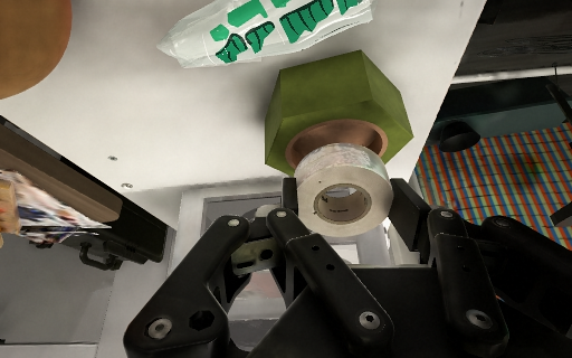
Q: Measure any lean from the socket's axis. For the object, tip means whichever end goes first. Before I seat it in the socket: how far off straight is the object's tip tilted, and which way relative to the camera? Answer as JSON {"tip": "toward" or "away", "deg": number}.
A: {"tip": "away", "deg": 22}
